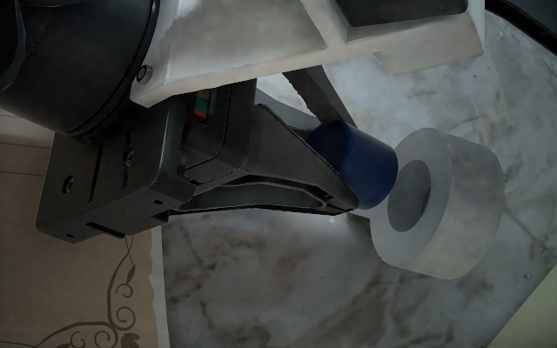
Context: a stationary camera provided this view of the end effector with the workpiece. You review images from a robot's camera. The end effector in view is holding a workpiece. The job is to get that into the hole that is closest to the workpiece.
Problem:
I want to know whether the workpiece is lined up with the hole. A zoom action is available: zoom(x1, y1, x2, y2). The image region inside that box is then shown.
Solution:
zoom(280, 120, 470, 310)
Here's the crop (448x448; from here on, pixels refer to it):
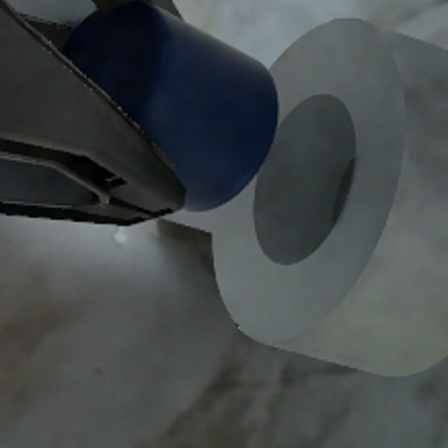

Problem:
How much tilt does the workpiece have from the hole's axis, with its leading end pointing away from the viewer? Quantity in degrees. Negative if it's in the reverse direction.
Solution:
13

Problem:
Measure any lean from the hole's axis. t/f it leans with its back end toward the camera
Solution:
true

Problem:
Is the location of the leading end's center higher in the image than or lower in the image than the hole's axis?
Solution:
higher

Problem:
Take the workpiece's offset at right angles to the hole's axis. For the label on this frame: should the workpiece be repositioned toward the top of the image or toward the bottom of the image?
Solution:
Bottom

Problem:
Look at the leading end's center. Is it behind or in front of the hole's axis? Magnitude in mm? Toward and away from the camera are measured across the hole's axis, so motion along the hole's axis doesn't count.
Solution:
4.8 mm behind
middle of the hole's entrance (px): [303, 178]
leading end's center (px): [215, 133]
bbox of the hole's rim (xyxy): [253, 93, 355, 265]
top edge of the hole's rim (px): [329, 94]
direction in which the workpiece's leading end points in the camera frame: [0.74, 0.34, 0.58]
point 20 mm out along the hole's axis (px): [194, 145]
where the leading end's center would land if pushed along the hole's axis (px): [293, 157]
